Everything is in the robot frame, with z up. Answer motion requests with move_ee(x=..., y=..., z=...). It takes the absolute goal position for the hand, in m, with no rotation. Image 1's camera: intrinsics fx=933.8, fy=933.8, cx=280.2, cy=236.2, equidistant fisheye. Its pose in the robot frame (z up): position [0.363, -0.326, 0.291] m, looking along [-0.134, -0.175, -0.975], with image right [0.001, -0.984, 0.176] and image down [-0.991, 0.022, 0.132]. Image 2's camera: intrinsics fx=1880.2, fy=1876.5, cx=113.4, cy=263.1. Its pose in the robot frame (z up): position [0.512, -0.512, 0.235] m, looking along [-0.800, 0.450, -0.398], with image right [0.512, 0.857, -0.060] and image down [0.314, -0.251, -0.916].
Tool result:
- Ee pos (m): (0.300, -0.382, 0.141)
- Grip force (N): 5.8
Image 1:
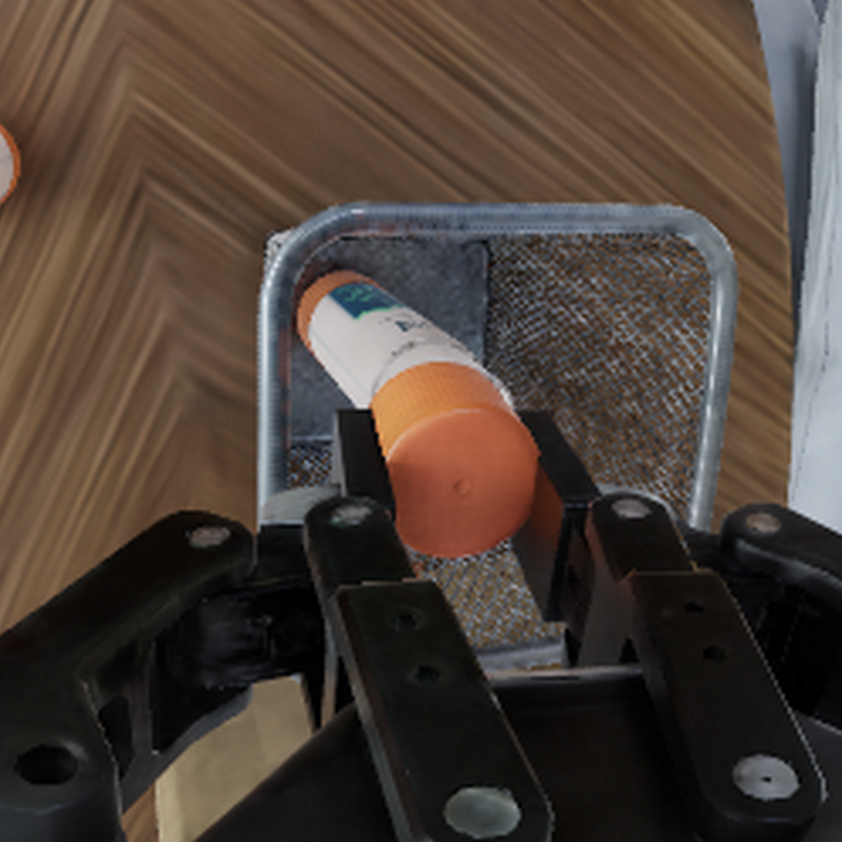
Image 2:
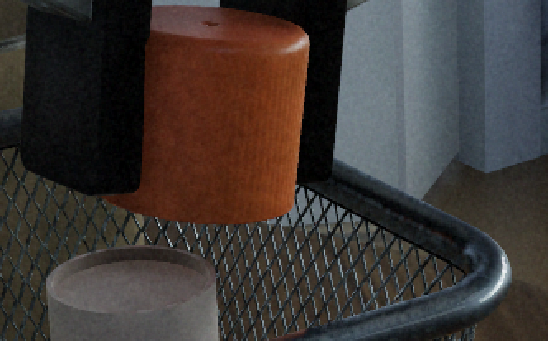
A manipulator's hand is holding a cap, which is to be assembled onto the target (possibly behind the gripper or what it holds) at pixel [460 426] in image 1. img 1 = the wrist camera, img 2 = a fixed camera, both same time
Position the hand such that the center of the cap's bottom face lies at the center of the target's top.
move_ee(x=0.297, y=-0.391, z=0.130)
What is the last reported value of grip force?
5.8 N
